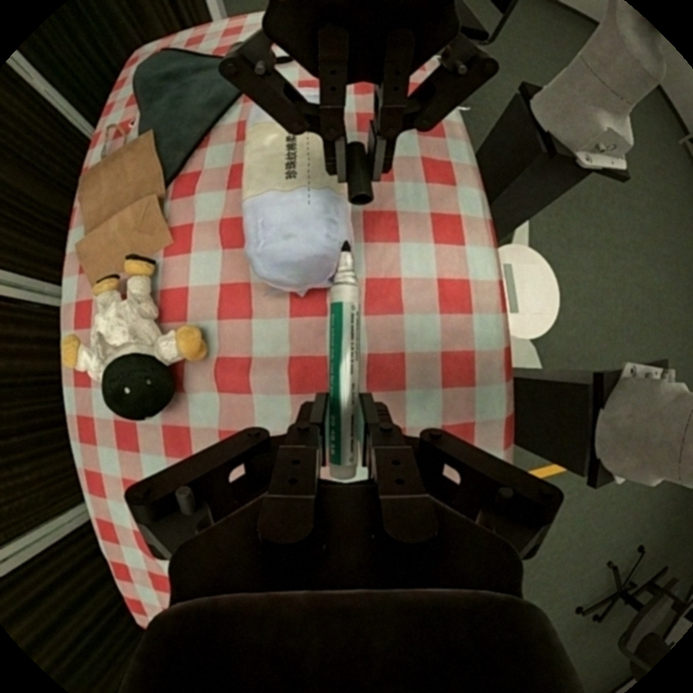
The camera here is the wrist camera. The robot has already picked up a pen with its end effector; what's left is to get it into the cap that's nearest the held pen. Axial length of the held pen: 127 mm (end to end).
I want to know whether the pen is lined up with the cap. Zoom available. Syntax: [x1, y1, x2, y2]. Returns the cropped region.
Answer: [240, 140, 390, 290]
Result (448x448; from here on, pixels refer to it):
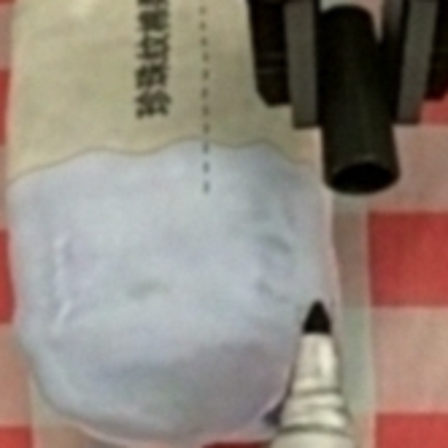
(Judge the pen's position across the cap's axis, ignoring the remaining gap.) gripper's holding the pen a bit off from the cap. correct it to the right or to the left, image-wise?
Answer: to the right
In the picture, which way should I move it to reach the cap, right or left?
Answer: right
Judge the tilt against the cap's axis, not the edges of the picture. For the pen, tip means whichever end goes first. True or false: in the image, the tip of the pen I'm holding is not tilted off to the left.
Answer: True
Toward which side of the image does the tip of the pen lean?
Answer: Right
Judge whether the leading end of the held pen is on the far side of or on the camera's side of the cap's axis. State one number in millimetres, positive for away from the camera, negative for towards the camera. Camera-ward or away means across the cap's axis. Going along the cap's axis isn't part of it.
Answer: -14.0
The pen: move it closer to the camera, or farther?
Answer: Farther
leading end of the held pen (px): (317, 301)
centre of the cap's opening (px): (362, 178)
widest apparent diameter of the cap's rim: 62 px
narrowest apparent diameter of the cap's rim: 29 px
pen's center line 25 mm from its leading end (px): (315, 433)
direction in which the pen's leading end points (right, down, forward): [0.01, -1.00, 0.03]
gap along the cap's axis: 32.9 mm
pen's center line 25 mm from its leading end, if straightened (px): (328, 433)
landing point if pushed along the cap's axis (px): (304, 149)
